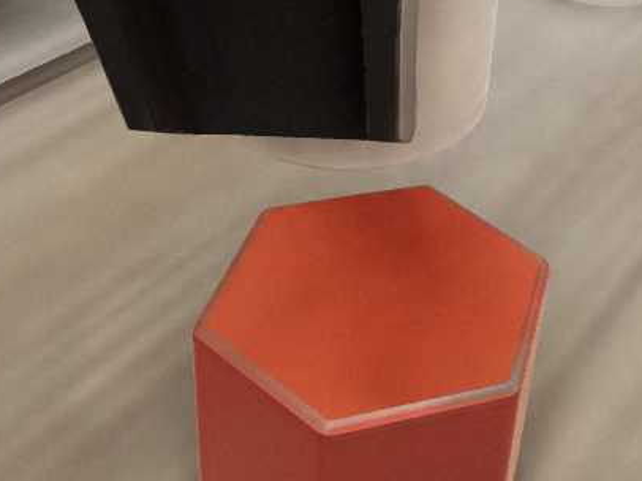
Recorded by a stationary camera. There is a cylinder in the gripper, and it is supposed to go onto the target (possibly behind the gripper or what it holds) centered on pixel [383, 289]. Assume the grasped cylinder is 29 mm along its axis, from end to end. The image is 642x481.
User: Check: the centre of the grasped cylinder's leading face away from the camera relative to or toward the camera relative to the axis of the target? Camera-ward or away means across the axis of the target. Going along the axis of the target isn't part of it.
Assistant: Away

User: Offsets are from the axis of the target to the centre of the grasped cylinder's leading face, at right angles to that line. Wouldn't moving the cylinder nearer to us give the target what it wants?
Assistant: Yes

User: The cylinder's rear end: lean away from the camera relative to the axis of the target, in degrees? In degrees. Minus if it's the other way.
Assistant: 0

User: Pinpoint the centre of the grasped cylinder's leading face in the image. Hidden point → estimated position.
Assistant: [352, 91]

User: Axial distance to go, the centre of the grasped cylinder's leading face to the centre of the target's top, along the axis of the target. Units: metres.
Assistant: 0.027 m

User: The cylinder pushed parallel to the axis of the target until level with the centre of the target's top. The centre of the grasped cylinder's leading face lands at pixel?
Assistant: [343, 271]

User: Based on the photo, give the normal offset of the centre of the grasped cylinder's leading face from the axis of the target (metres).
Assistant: 0.006
